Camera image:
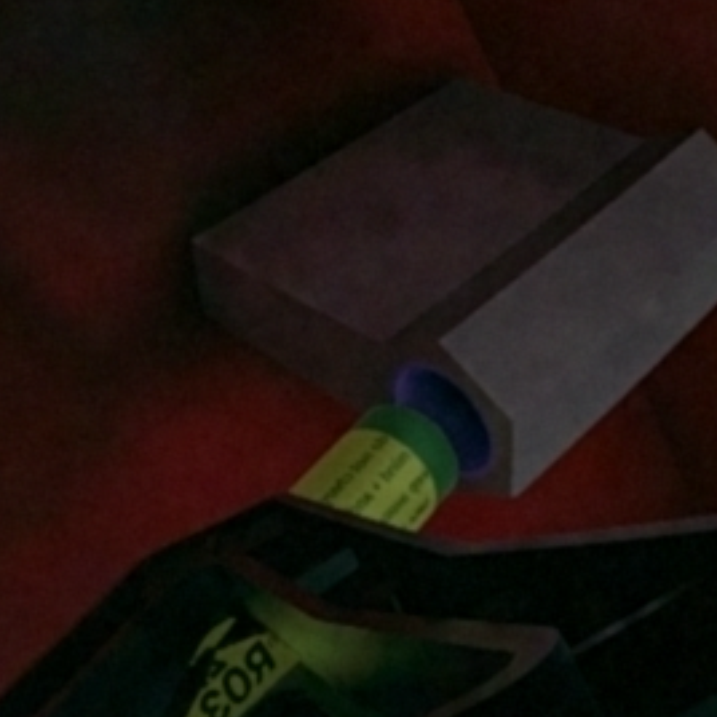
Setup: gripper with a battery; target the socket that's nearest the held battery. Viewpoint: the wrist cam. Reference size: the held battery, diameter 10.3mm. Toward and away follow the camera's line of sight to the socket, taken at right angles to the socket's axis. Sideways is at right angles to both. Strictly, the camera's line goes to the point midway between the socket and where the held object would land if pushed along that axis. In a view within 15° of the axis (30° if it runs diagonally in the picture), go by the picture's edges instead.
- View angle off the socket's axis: 58 deg

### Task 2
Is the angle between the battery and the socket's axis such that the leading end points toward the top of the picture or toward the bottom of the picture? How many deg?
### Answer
Up, 7 deg
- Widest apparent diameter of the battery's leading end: 111 px
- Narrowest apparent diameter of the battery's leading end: 69 px
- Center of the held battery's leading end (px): [418, 440]

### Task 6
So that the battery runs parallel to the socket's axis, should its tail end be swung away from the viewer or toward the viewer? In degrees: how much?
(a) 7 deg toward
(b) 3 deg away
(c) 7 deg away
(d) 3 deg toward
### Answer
c

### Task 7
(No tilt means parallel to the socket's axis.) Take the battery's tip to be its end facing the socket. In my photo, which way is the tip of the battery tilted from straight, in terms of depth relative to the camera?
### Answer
Away from the camera
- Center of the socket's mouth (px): [441, 420]
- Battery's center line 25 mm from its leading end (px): [248, 621]
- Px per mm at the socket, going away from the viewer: 5.9
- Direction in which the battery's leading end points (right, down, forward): [0.59, -0.39, 0.71]

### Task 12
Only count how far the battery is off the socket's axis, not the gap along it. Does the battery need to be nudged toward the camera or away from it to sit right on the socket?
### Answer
Toward it

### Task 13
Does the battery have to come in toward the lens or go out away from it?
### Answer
in
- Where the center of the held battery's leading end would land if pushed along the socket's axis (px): [433, 427]
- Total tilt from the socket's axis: 10 deg
